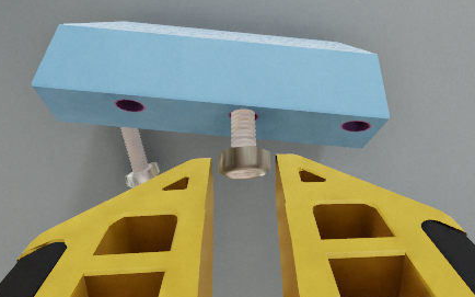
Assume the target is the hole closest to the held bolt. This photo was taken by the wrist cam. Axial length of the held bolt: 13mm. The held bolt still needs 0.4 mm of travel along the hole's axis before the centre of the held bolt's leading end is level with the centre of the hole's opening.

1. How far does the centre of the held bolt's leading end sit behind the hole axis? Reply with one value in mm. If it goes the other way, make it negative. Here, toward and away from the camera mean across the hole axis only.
-2
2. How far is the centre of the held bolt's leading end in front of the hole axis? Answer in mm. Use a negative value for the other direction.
2
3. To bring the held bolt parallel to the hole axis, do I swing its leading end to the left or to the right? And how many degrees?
right, 5°
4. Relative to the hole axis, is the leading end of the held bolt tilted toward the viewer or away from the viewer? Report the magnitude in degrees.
0°
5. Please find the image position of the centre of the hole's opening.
[243, 116]
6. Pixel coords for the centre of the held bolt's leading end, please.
[242, 113]
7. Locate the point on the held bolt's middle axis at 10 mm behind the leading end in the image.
[244, 158]
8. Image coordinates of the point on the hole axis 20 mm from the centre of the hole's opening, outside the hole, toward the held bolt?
[237, 210]
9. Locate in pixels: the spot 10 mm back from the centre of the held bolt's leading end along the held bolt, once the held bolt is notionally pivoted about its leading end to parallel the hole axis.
[239, 158]
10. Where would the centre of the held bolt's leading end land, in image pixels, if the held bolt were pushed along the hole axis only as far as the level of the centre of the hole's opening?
[242, 112]
